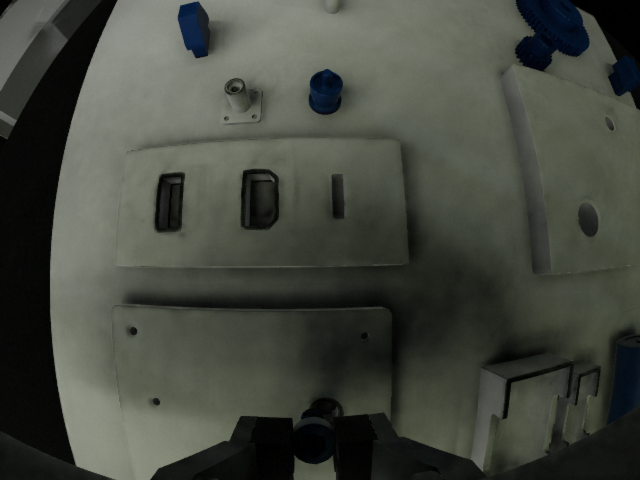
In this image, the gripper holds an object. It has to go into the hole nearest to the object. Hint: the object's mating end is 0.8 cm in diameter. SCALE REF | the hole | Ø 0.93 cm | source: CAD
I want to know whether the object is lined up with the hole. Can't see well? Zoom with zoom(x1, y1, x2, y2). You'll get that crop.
zoom(250, 370, 350, 470)
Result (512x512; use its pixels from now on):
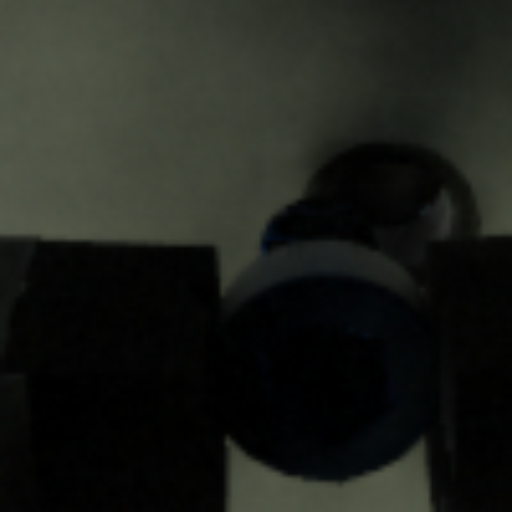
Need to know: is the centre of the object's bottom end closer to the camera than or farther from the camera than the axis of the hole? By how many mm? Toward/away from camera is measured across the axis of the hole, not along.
0.6 mm closer
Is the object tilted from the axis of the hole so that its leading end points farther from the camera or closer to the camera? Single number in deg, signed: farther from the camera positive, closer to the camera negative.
10
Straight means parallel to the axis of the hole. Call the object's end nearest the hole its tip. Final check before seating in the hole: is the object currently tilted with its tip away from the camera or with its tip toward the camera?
It is tilted with its tip 10° away from the camera.
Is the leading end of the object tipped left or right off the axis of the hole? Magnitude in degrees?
1° left
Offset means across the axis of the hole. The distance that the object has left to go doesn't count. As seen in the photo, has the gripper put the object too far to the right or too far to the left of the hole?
It has put it too far to the left.
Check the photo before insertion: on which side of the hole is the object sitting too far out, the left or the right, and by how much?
The left, 5.1 mm
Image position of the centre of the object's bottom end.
(318, 249)
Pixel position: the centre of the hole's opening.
(389, 219)
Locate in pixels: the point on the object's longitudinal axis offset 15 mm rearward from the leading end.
(322, 312)
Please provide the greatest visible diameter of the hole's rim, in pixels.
129
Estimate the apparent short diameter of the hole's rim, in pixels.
111
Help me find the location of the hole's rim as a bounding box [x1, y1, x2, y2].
[324, 163, 453, 275]
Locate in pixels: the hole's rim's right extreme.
(454, 215)
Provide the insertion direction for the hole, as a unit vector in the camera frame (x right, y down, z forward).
[-0.03, 0.12, 0.99]
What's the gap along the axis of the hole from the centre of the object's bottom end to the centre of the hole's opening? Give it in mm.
5.8 mm
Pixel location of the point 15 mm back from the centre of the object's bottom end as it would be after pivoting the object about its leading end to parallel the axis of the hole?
(319, 349)
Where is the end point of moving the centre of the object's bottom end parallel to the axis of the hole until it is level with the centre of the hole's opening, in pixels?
(318, 216)
